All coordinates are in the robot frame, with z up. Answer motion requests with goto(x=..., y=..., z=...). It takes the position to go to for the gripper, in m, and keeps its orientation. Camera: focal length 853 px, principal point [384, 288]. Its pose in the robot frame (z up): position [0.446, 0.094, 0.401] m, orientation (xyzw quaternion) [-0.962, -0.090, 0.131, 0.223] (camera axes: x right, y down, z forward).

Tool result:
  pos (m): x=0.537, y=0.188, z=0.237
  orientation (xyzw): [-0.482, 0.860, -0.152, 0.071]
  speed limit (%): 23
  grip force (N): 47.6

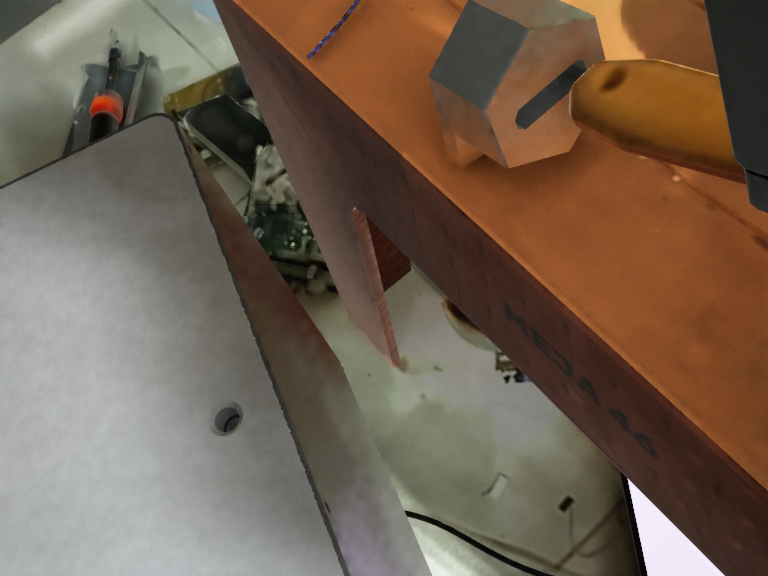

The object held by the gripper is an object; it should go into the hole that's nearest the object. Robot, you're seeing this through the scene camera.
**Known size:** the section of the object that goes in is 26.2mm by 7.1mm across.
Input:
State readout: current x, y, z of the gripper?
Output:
x=0.537, y=0.188, z=0.237
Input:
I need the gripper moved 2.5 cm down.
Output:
goto(x=0.537, y=0.188, z=0.212)
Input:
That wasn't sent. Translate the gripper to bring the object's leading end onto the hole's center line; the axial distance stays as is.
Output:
goto(x=0.534, y=0.183, z=0.234)
